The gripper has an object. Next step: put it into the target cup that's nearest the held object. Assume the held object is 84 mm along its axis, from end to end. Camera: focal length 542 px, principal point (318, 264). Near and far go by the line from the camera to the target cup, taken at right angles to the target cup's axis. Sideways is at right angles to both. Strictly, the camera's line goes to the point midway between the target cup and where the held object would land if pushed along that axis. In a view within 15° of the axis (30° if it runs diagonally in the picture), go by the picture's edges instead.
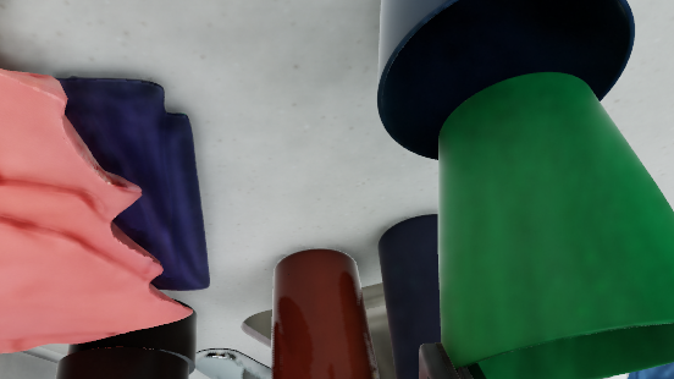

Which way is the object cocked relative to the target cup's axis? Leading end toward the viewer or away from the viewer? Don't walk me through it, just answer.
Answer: Toward
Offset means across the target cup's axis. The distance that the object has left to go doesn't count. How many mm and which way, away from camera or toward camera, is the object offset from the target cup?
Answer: 16 mm away from the camera.
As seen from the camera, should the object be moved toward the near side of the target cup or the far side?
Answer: near
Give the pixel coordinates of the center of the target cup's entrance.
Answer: (499, 84)
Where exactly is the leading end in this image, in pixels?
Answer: (512, 124)
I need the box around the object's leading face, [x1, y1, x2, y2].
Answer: [437, 70, 592, 166]
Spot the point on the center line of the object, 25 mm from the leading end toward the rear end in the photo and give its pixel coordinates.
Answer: (530, 186)
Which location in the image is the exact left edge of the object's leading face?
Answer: (439, 150)
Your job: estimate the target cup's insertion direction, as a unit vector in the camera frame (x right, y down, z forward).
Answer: [-0.07, -0.88, 0.46]
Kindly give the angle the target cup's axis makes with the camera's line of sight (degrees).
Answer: 49
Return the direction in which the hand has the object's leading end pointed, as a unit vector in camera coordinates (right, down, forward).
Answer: [-0.10, -0.92, 0.39]
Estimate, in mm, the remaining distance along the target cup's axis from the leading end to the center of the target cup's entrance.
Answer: 4 mm
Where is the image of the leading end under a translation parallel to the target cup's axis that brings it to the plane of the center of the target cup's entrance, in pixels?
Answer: (509, 114)
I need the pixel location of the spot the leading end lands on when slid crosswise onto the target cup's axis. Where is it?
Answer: (502, 95)
